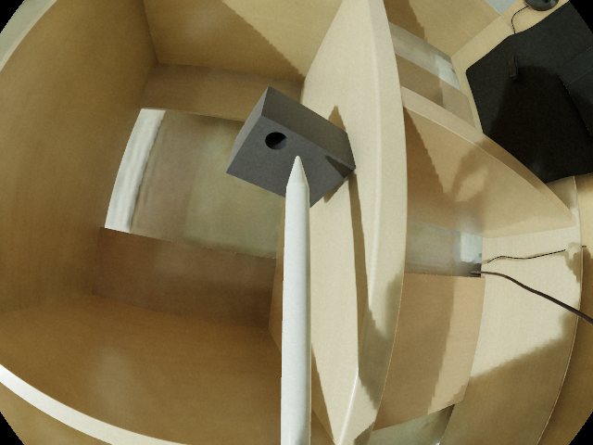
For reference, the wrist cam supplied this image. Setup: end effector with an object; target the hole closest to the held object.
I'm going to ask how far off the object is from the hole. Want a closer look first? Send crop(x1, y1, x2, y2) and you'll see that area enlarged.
crop(240, 90, 350, 200)
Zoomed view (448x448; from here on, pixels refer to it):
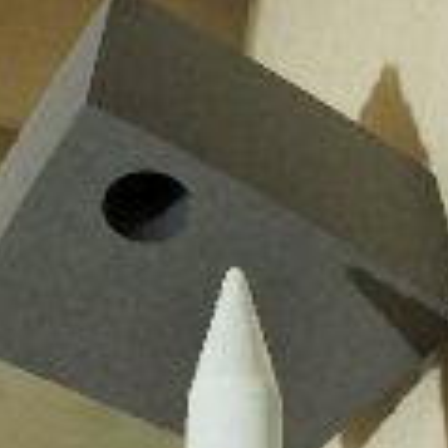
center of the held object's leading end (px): [235, 271]
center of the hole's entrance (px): [147, 208]
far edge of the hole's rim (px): [147, 243]
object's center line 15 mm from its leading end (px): [234, 385]
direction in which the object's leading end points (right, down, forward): [0.01, -0.89, 0.46]
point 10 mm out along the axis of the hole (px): [141, 260]
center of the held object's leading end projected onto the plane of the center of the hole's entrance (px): [235, 196]
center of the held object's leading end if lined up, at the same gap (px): [139, 283]
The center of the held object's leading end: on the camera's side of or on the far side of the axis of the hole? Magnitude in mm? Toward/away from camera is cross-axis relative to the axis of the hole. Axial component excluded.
2 mm to the camera's side
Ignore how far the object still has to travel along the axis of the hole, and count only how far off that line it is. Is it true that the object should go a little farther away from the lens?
Yes
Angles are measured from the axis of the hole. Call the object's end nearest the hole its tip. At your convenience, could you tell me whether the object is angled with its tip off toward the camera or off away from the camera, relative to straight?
Toward
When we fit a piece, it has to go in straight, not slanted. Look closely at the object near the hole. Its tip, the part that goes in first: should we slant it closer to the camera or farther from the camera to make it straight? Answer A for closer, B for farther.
B
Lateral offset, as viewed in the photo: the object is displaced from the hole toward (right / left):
Right
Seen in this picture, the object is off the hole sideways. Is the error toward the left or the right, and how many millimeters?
Toward the right, 10 mm
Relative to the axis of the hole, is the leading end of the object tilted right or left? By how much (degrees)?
0°
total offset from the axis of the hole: 10 mm
